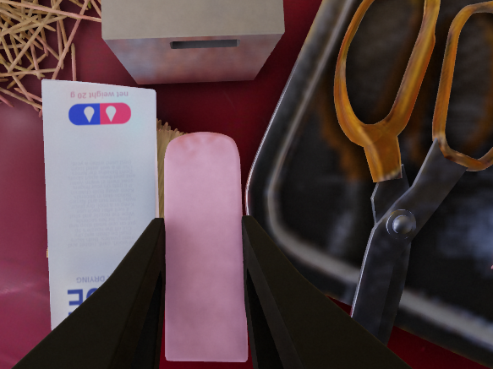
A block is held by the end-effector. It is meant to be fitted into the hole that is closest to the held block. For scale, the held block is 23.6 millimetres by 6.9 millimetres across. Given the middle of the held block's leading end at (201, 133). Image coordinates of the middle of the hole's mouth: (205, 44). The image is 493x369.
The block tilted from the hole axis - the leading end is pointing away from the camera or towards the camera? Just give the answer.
away
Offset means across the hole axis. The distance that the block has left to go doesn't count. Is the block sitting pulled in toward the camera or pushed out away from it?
Pulled in toward the camera, 11 mm.
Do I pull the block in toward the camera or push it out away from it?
Push it out away from the camera, 11 mm.
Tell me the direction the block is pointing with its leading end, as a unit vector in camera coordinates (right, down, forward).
[-0.03, -0.98, 0.18]
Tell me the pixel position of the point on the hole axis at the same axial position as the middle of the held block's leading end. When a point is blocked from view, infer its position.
(209, 135)
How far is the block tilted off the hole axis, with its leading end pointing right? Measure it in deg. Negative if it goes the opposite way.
1
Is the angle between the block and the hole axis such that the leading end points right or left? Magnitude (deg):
1 deg right
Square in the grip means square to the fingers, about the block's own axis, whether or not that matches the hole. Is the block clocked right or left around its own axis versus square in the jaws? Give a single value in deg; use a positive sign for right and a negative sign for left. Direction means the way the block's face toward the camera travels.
-8
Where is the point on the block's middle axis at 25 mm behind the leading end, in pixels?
(203, 212)
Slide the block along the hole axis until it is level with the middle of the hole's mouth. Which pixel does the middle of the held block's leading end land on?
(197, 33)
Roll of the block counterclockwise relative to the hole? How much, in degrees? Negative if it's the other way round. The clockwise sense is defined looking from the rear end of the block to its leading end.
8
